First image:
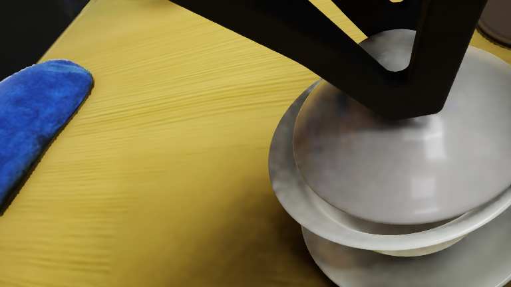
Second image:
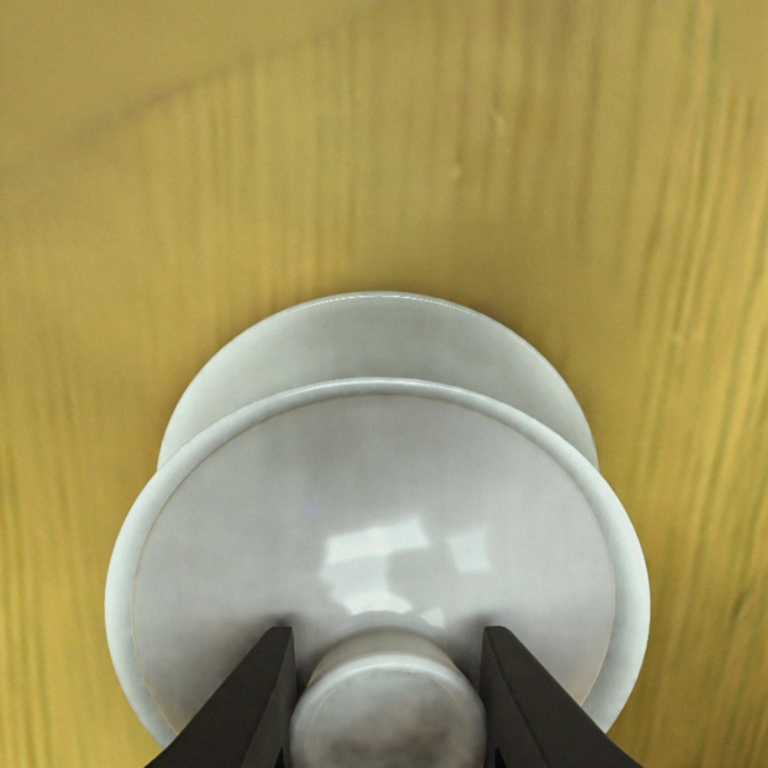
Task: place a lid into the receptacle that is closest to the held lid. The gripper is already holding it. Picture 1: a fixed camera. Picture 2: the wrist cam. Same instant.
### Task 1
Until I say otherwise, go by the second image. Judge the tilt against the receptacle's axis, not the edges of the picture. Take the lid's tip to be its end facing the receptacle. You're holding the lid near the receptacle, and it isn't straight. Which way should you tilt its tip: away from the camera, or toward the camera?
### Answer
toward
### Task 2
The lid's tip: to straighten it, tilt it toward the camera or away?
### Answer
Toward, by 2°.
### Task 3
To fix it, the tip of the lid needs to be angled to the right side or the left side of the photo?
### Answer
It needs to be angled to the right side.
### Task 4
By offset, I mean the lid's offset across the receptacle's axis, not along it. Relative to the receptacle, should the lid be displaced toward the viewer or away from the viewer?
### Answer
Away from the viewer
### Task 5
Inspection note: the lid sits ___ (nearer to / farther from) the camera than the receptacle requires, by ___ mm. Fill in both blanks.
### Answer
Nearer to, 5.4 mm
